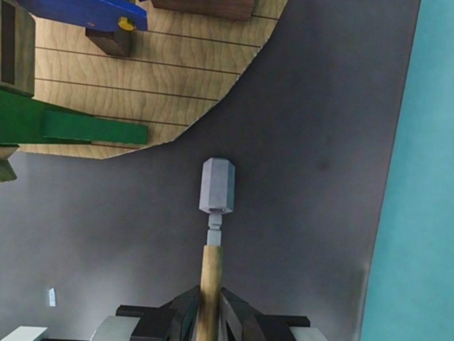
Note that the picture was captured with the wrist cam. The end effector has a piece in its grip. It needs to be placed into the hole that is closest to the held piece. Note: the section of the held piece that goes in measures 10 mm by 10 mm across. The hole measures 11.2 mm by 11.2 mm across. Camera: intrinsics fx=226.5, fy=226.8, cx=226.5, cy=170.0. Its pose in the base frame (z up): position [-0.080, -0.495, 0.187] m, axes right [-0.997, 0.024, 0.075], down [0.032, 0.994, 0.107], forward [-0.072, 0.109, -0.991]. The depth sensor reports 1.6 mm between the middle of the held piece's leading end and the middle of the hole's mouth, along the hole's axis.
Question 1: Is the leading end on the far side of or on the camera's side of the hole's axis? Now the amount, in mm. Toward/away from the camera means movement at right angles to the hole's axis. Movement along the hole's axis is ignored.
Hard to tell from this view: probably between 9 mm to the camera's side and 6 mm to the far side. I'd look again from closer, or from another side.
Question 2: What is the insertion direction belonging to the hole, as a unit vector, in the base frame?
[-0.10, -0.87, -0.49]
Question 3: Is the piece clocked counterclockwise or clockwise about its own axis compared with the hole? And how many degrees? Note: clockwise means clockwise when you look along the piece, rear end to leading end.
Hard to tell from this view: somewhere between 33 degrees clockwise and 5 degrees counterclockwise. A closer look or another angle would help.
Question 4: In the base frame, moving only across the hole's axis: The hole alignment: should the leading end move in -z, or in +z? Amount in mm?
Can't tell exactly from this view: probably between 3 mm -z and 13 mm +z. A closer look or another angle would help.
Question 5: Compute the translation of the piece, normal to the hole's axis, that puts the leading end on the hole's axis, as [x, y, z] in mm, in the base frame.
[-0.4, -1.5, 2.8]
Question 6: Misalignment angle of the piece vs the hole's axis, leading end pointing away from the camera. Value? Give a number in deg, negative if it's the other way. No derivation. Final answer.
3
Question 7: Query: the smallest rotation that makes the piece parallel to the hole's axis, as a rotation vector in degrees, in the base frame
[-3, 0, 0]
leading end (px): (215, 213)
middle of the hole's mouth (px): (216, 210)
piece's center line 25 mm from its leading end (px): (213, 245)
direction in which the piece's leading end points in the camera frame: [0.04, -0.90, 0.44]
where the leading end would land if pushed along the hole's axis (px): (215, 211)
